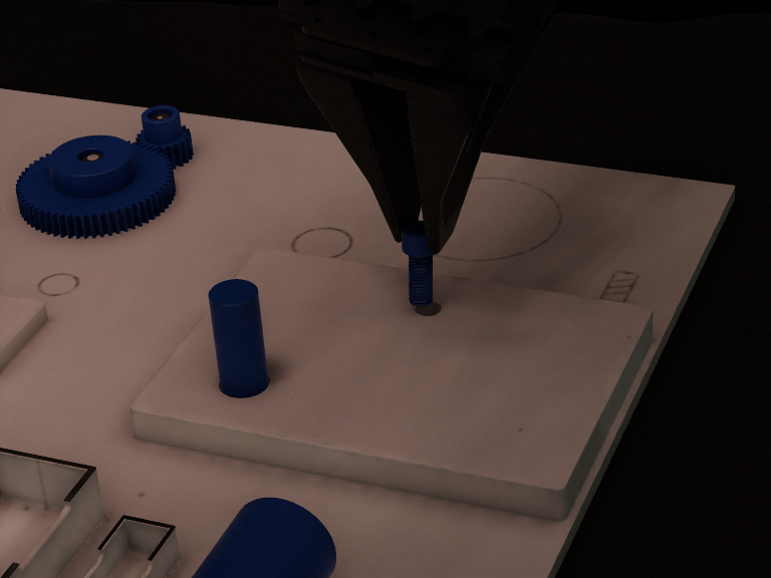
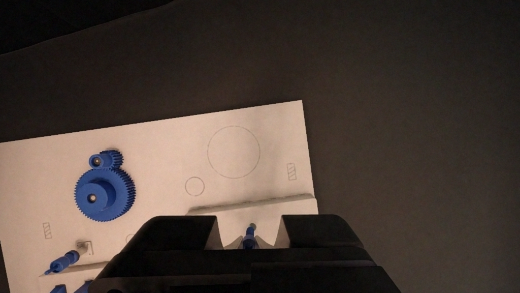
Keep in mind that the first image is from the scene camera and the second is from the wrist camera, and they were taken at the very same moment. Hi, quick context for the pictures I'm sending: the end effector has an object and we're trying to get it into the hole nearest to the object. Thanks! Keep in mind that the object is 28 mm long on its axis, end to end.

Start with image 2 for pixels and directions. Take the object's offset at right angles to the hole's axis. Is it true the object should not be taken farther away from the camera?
Yes
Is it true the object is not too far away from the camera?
No
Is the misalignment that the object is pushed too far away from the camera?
Yes
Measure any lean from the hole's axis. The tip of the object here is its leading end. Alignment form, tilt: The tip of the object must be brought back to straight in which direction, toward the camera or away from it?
The tip must be brought back 5° toward the camera.
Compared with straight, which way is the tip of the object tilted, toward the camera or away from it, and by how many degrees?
Away from the camera, 5°
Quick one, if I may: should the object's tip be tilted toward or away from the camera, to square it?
Toward
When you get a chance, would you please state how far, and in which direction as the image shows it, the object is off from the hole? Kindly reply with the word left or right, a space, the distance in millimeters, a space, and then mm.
left 2 mm
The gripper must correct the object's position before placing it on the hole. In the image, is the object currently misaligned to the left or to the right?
To the left
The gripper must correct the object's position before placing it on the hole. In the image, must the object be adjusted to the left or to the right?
To the right
